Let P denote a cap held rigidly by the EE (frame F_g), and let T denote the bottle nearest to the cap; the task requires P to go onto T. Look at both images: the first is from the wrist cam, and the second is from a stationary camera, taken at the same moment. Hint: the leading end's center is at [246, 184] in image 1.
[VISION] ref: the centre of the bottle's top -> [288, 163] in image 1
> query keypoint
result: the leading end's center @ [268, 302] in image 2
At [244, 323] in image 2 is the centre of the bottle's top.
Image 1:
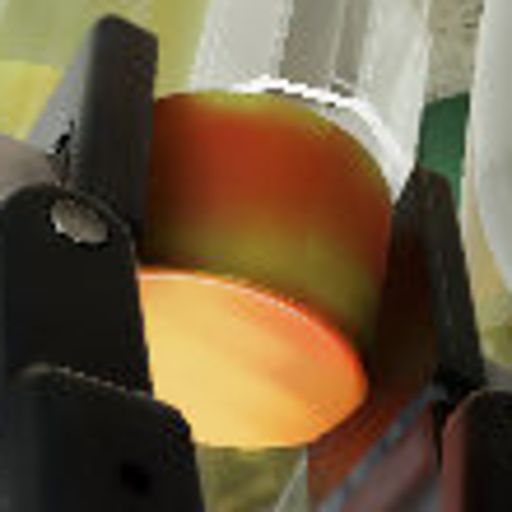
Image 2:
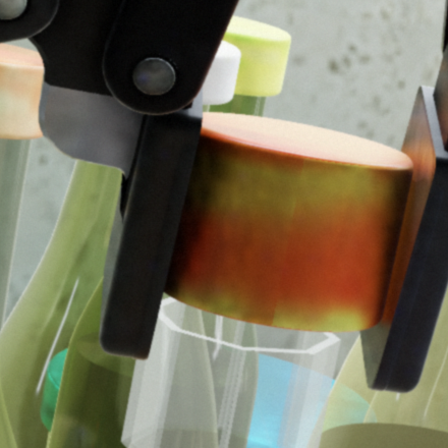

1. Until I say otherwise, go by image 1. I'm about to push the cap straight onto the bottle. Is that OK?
Not yet. Tilt the cap's rear end 2 degrees towards the camera, pivoting on its leading end. Move the cap 3.8 mm right and 1.6 mm towards the camera. Then guide it straight on.
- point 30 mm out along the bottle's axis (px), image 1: [239, 405]
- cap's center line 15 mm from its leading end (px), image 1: [218, 302]
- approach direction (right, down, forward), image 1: [0.20, -0.77, 0.61]
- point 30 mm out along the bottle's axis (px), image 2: [287, 103]
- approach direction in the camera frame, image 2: [-0.22, 0.96, 0.18]
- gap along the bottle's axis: 2.6 mm
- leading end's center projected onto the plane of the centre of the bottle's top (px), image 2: [264, 320]
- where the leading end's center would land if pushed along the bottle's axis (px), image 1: [250, 165]
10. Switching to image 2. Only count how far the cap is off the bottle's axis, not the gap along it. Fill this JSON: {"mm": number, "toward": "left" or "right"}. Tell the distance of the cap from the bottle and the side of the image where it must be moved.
{"mm": 2.5, "toward": "left"}
